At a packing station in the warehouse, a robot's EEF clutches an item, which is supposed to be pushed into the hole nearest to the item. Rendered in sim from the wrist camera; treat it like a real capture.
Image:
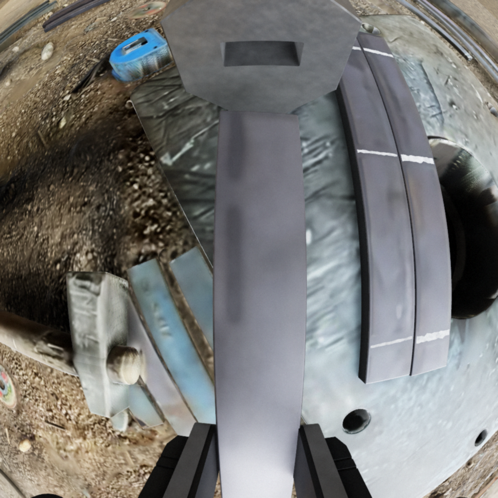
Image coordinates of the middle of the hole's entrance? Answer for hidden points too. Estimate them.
(262,53)
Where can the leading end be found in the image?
(258,119)
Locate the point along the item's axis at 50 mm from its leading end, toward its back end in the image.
(259,276)
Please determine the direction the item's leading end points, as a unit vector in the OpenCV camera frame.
[0.00, -0.99, 0.11]
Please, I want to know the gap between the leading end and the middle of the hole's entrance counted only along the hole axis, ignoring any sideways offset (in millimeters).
22.7 mm
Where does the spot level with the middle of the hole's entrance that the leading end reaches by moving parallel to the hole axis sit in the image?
(255,73)
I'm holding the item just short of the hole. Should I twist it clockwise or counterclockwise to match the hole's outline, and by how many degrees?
Counterclockwise, 5 degrees.
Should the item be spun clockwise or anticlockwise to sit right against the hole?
anticlockwise
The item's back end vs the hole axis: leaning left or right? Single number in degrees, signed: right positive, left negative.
-1
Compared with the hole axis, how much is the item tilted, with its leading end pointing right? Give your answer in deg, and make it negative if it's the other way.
1
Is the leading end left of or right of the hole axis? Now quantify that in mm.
Left, 2.7 mm
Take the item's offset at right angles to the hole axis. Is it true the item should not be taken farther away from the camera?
Yes
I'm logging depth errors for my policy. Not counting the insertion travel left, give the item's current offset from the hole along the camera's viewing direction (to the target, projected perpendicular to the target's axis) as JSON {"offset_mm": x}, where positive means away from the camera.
{"offset_mm": 10.0}
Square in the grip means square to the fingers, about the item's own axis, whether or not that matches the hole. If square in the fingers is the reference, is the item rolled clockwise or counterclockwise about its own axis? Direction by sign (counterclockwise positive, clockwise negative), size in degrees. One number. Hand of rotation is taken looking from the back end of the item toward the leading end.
-6
